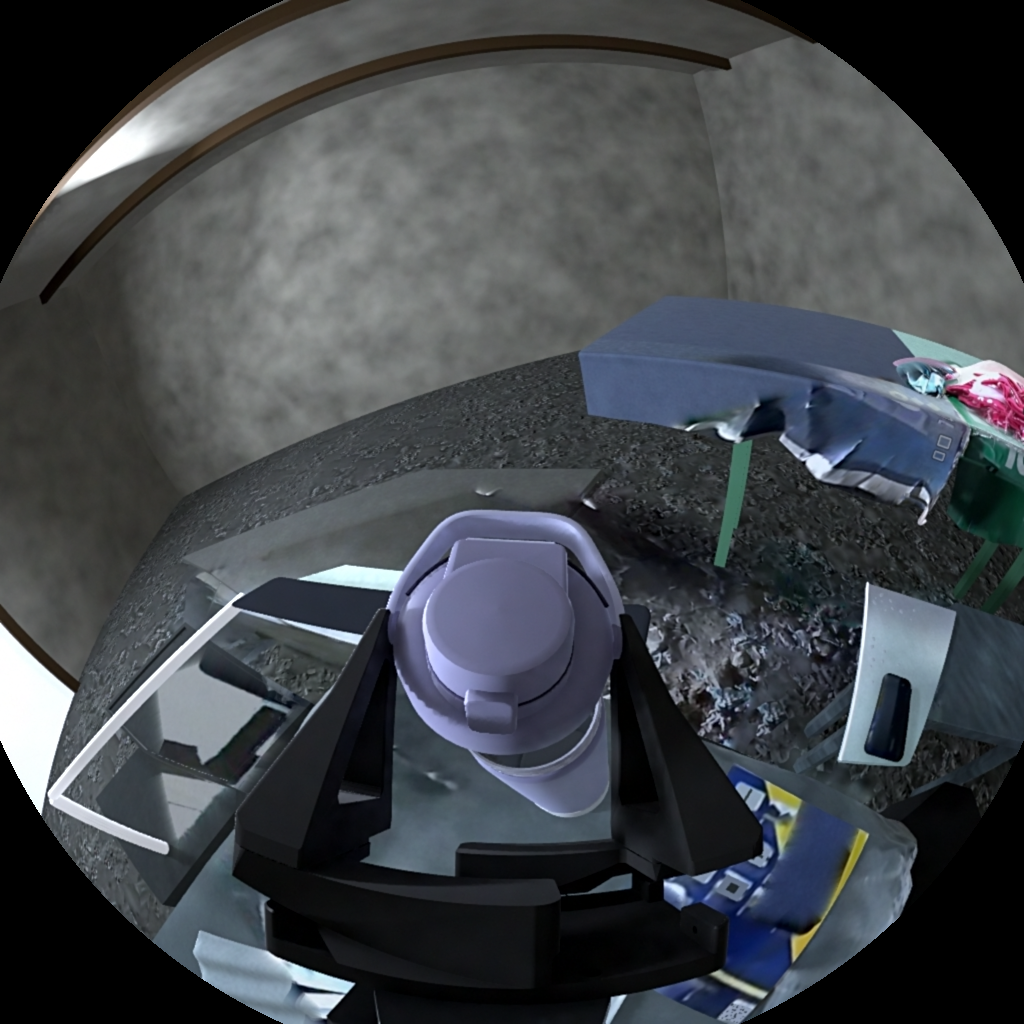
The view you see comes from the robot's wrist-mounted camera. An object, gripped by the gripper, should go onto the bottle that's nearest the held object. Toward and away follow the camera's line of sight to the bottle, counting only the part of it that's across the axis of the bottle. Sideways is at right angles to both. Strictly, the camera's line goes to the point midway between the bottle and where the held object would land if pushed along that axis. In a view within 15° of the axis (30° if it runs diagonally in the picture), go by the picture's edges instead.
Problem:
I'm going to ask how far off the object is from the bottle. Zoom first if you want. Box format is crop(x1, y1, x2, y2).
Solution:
crop(330, 490, 690, 850)
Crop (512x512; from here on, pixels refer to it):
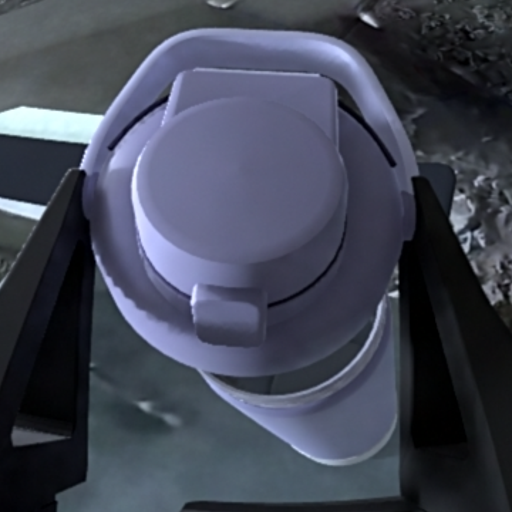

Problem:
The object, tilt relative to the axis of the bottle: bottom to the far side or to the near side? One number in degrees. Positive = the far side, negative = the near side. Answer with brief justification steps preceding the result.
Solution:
Bottom at (248, 239)
30 mm back along its center line: (246, 167)
If it were straight, that would be at (213, 169)
The difference has a component of 10.4 px to the near side
At about 3.85 px/mm, that's 10.4 / 3.85 = 2.7 mm
Its upper end leans asin(2.7 / 30) = 5° that way, so its bottom points to the far side
Final answer: 5

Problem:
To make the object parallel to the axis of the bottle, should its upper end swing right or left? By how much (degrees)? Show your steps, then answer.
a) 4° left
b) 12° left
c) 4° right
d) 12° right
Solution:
Bottom at (248, 239)
30 mm back along its center line: (246, 167)
If it were straight, that would be at (213, 169)
The difference has a component of 30.1 px right
At about 4.98 px/mm, that's 30.1 / 4.98 = 6.0 mm
Its upper end leans asin(6.0 / 30) = 12° that way, so its bottom points left
Final answer: b
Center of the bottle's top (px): (277, 299)
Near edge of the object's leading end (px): (312, 364)
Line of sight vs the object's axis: 29°
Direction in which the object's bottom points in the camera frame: [0.00, 0.77, 0.64]
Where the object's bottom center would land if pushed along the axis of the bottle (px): (279, 299)
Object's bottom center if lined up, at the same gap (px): (245, 240)
